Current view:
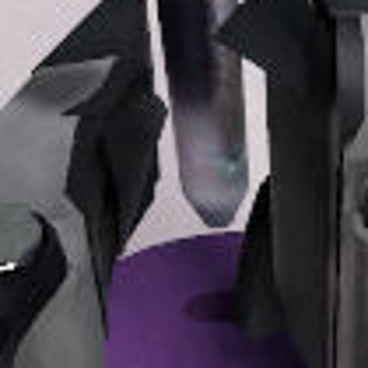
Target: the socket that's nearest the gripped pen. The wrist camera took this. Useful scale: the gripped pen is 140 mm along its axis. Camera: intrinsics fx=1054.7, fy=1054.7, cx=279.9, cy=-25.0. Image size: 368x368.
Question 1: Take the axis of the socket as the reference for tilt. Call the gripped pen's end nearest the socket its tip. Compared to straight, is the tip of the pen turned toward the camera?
No
